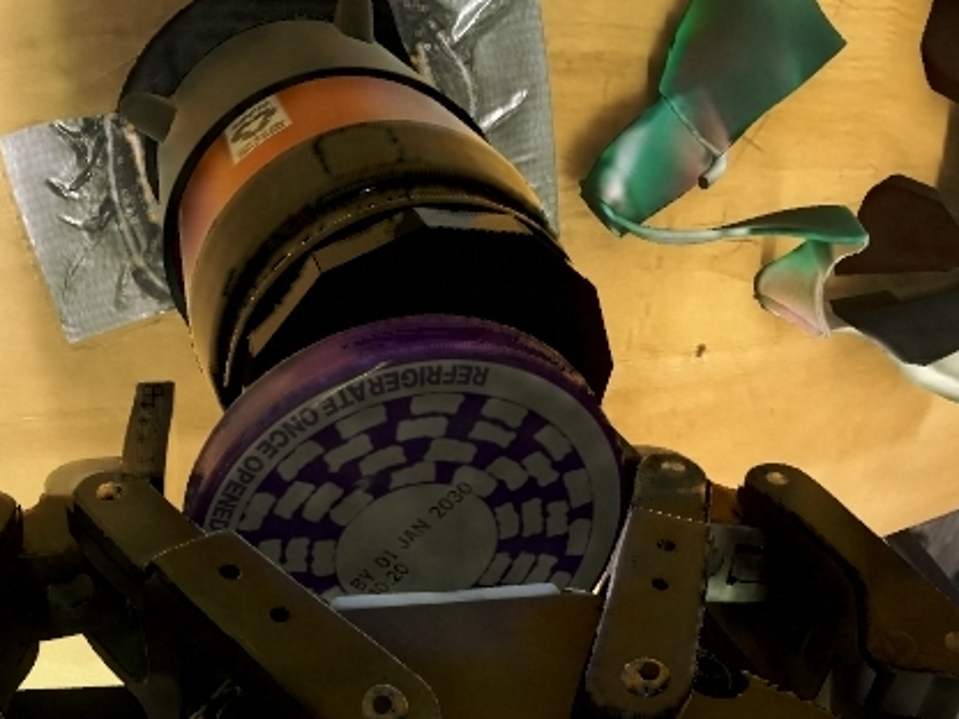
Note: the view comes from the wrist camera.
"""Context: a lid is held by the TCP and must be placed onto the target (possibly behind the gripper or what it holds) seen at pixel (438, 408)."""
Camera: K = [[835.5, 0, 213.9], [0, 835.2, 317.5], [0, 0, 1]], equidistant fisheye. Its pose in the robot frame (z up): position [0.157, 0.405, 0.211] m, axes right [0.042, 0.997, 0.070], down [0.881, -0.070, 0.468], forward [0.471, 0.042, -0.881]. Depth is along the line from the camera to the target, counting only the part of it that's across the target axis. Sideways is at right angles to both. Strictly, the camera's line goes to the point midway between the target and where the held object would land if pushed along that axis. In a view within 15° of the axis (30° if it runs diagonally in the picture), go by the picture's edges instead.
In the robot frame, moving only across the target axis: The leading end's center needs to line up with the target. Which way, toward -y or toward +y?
+y

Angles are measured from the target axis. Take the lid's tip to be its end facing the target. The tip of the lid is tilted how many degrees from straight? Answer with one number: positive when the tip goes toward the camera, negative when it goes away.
-6°

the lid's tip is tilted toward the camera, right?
no

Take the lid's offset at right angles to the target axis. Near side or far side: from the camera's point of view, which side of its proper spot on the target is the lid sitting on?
Far side

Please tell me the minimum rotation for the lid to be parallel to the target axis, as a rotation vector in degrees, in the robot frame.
[-3, 5, 0]

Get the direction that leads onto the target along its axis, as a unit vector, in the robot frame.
[0.00, 0.00, -1.00]

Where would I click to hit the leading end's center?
(405, 518)

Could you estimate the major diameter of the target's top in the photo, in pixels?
384 px

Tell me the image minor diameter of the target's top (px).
302 px

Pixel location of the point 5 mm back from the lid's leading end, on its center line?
(412, 538)

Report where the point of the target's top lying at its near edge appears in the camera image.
(369, 247)

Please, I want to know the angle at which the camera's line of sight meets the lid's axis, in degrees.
39°

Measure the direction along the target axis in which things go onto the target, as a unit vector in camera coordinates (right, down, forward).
[-0.07, -0.47, 0.88]

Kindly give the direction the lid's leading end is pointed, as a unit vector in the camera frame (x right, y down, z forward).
[-0.02, -0.39, 0.92]

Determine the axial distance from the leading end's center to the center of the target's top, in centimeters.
0.90 cm

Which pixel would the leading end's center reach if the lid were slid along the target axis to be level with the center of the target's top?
(391, 481)
